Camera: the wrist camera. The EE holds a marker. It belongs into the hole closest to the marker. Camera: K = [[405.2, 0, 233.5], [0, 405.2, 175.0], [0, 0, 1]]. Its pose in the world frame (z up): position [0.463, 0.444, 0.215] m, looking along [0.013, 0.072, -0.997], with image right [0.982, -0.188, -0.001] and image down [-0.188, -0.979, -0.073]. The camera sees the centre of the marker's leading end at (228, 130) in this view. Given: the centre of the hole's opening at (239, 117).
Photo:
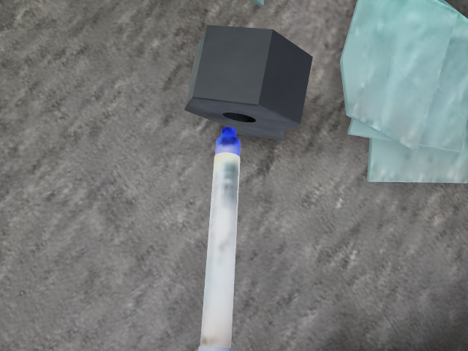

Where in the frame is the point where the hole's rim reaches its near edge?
(240, 113)
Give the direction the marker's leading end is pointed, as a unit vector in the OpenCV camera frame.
[0.05, -0.92, 0.38]
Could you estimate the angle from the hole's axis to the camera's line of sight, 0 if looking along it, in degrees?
78 deg
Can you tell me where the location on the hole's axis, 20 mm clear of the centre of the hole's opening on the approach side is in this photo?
(230, 162)
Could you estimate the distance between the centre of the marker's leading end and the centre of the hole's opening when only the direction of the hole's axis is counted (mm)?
6 mm
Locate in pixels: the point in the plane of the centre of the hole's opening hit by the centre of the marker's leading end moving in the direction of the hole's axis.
(231, 117)
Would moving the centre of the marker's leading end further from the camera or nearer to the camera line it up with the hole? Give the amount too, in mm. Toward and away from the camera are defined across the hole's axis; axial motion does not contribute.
nearer, 2 mm
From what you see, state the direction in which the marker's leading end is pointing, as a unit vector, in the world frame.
[0.23, 0.92, -0.31]
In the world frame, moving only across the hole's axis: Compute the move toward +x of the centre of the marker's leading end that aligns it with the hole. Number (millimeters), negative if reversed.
3
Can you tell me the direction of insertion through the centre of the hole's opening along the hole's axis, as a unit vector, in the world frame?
[0.37, 0.93, 0.00]
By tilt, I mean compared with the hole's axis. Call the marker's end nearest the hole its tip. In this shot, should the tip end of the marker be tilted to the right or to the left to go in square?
It should be tilted to the right.
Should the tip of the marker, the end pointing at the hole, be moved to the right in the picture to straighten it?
Yes
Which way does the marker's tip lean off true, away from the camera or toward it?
Away
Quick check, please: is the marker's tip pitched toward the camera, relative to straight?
No
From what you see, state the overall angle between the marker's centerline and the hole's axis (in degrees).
20 deg
